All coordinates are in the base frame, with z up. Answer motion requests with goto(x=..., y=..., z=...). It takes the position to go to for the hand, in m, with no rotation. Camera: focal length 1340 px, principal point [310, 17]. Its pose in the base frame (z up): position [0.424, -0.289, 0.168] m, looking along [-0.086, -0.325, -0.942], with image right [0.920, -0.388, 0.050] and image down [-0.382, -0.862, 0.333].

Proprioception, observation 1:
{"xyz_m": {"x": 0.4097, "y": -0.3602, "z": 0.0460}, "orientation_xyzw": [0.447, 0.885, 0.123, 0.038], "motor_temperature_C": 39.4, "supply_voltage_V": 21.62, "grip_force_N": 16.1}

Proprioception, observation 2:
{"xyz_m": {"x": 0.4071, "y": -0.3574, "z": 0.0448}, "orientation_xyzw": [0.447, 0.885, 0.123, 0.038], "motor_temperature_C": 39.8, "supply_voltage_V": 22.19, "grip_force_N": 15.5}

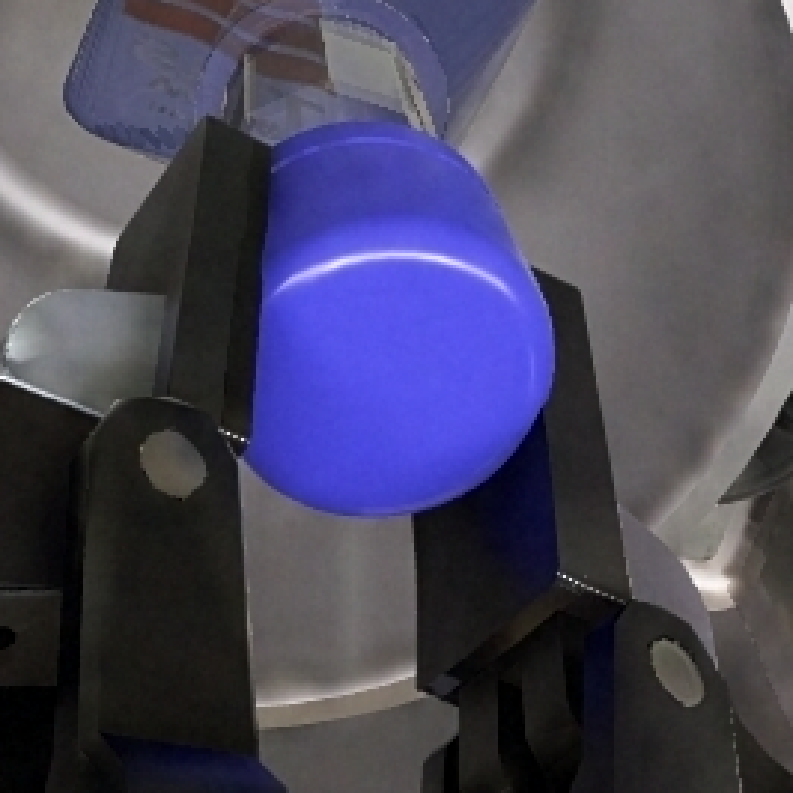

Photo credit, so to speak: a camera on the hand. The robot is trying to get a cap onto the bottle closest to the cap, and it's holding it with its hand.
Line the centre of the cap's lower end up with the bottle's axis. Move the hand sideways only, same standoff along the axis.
goto(x=0.4068, y=-0.3546, z=0.0448)
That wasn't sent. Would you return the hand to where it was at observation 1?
goto(x=0.4097, y=-0.3602, z=0.0460)
